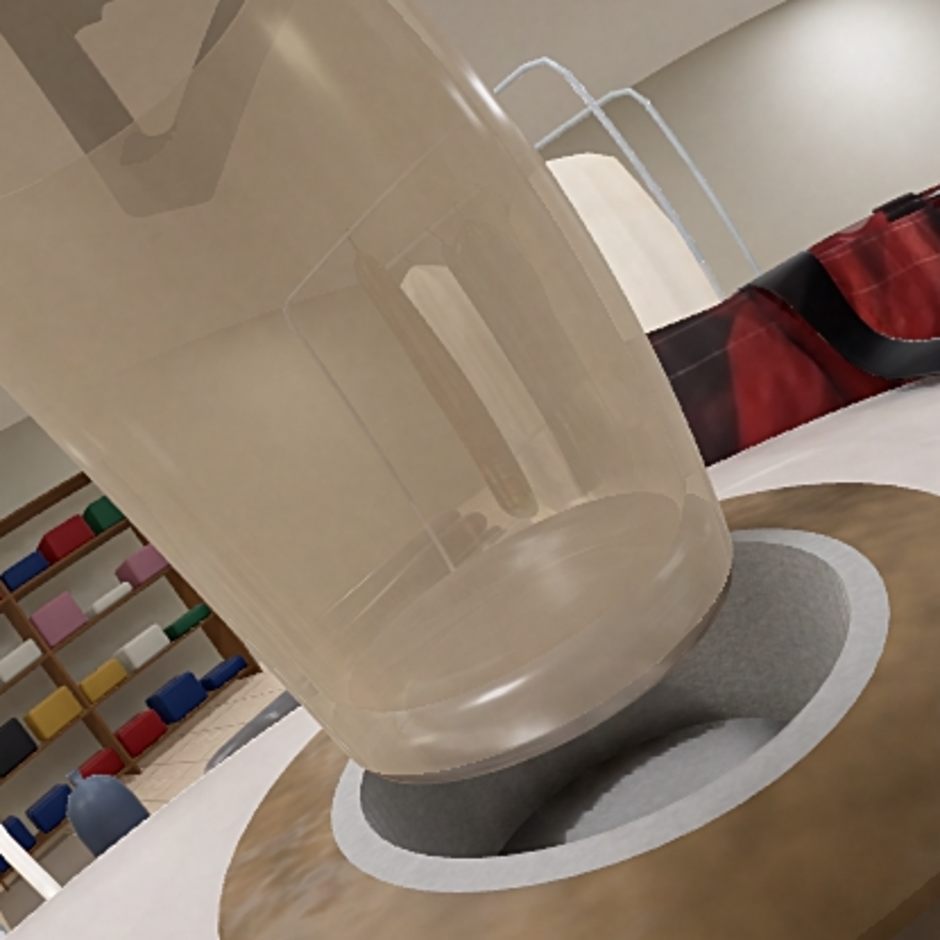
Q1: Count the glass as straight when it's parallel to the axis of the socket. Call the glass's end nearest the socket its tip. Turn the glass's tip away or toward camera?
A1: toward

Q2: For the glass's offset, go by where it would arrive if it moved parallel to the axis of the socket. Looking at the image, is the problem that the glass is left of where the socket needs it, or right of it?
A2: It's left of it.

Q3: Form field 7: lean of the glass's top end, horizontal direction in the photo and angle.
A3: Left, 2°

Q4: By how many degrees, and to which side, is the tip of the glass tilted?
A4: 2° to the right

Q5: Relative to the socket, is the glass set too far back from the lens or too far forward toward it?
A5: Too far back from the lens, 10.2 mm.

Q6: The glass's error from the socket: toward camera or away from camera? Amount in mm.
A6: Away from camera, 10.2 mm.

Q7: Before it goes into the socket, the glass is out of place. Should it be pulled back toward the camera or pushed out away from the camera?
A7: Pulled back
